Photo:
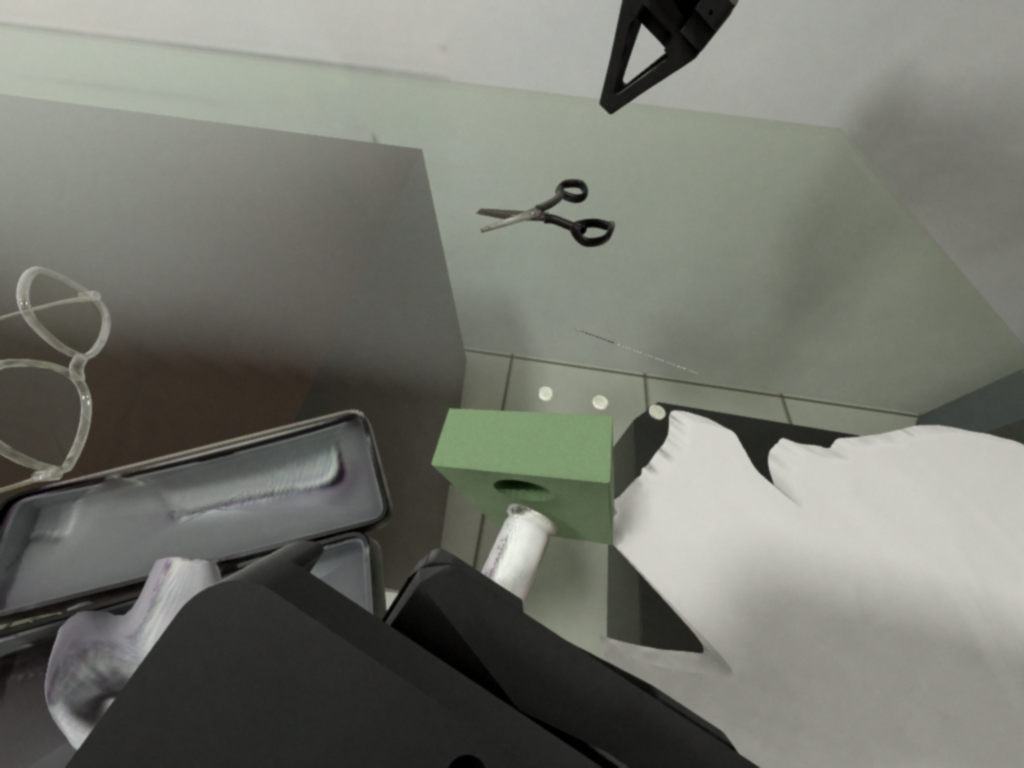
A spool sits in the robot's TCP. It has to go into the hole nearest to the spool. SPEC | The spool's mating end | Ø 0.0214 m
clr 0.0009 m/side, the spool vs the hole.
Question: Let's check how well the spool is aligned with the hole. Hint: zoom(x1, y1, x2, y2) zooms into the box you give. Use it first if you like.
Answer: zoom(420, 440, 610, 630)
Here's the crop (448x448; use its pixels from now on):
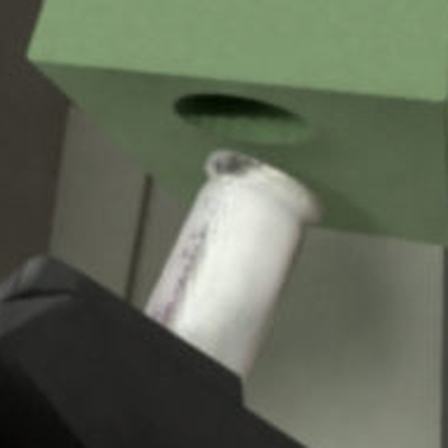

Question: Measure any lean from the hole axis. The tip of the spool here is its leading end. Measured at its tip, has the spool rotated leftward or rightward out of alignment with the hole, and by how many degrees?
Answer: Rightward, 14°

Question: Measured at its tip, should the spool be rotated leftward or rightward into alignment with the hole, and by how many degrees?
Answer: Leftward, 14°

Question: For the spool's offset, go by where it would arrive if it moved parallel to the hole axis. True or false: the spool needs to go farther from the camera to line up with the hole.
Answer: False

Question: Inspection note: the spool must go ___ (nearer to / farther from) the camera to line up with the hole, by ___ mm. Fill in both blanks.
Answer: Nearer to, 14.4 mm

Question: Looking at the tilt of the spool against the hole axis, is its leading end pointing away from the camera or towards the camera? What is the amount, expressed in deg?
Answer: towards, 3°

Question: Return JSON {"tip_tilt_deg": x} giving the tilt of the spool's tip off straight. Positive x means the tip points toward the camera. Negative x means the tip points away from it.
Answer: {"tip_tilt_deg": 3}

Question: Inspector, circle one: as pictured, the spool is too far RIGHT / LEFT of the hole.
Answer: Right

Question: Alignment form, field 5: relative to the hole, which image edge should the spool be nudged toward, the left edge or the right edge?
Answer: Left edge

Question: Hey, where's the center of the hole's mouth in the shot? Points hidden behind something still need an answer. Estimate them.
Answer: [242, 120]

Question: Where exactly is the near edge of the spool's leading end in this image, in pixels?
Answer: [270, 165]

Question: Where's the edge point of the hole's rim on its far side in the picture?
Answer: [240, 140]

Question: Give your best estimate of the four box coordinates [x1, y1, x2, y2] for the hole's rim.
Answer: [173, 93, 314, 144]

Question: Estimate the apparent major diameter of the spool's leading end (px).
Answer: 126 px

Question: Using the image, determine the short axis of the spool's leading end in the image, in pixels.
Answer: 22 px

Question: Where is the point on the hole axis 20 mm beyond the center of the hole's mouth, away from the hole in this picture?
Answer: [220, 250]

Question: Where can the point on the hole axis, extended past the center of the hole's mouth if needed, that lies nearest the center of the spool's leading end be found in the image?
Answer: [237, 149]

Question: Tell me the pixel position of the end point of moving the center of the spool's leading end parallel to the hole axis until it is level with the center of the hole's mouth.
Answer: [272, 150]
